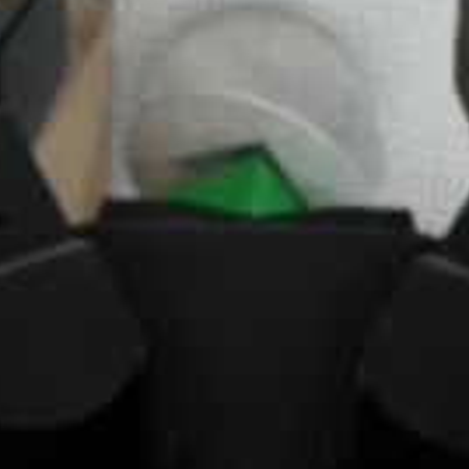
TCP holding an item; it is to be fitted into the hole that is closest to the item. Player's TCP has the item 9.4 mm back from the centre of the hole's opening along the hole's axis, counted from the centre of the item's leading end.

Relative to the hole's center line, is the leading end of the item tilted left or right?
Left

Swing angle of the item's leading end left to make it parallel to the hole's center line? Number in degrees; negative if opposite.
-10

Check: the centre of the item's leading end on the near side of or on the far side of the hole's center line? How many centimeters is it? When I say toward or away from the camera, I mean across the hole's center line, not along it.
Unclear from this view: probably between 0.6 cm to the near side and 0.7 cm to the far side. A closer look or another angle would help.
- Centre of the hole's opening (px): (245,193)
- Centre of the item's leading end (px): (240,212)
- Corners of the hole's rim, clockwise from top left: (168,159), (263,140), (324,229), (228,241)
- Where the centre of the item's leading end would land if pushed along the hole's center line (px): (246,198)
